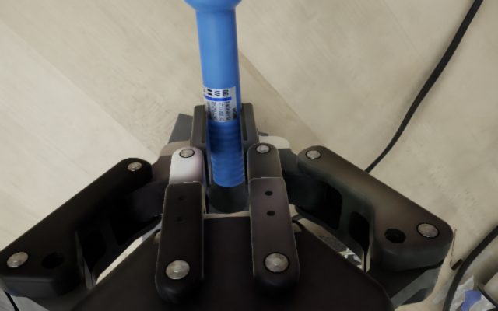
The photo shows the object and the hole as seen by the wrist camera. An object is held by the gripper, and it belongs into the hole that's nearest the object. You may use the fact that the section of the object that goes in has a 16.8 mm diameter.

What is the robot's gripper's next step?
Tilt the object's rear end 16° right and 9° to the near side, pivoting on its leading end. Shift the object 0.0019 m right and 0.0077 m to the near side. Then slide it straight in.

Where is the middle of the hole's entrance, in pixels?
(228,196)

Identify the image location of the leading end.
(229,177)

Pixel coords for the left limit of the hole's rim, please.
(207,190)

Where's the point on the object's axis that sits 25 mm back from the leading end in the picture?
(225,135)

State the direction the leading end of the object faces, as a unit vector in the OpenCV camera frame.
[0.04, 0.83, 0.56]

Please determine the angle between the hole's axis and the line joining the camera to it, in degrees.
40

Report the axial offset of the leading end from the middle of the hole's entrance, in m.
0.0056

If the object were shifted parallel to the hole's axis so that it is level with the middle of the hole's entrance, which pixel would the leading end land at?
(227,184)

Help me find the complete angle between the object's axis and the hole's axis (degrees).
18
